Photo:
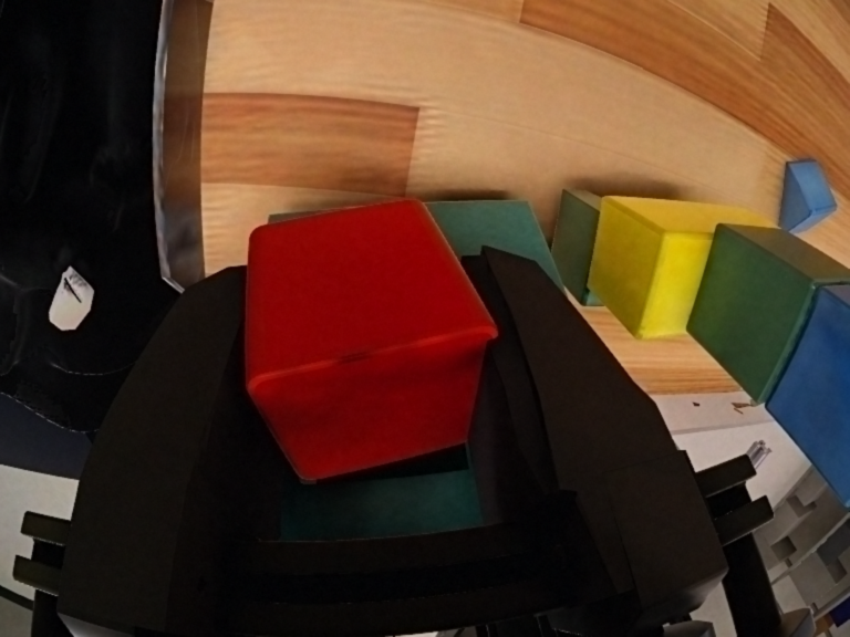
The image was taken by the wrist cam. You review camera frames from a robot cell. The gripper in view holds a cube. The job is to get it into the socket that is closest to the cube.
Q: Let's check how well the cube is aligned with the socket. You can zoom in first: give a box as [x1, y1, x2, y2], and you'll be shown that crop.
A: [220, 220, 620, 620]
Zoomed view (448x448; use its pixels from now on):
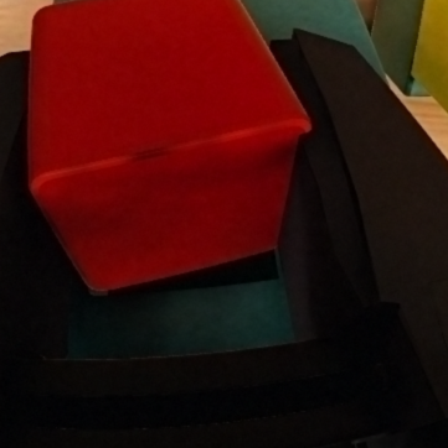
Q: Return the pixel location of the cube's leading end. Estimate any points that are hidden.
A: [167, 191]
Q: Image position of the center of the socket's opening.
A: [184, 190]
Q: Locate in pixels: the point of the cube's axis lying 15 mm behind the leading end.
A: [157, 129]
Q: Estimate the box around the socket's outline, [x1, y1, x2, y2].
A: [88, 100, 298, 295]
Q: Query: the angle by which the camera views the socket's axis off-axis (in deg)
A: 23
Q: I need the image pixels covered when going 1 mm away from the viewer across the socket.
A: 5.3
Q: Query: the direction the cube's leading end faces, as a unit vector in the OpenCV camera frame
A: [-0.02, 0.70, 0.72]
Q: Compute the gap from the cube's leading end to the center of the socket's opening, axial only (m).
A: 0.0053
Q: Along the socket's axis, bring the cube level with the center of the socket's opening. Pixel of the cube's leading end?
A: [169, 203]
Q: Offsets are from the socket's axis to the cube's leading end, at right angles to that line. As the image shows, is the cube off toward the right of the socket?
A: No
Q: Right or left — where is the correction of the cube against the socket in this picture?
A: Right
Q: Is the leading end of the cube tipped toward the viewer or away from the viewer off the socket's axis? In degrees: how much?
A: 12° toward
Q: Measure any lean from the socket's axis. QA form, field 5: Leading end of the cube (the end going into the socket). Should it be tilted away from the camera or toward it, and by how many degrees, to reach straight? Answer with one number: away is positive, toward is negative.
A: 12°
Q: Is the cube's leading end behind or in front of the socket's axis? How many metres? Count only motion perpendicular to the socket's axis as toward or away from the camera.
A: 0.0020 m in front
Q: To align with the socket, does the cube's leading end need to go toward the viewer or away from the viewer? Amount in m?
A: 0.0020 m away
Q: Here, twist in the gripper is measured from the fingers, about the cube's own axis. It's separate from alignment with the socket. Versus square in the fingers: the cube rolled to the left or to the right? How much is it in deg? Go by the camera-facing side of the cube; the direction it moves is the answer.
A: 10° right
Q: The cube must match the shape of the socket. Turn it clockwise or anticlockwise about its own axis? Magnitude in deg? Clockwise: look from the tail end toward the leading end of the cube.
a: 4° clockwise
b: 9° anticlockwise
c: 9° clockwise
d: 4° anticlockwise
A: c
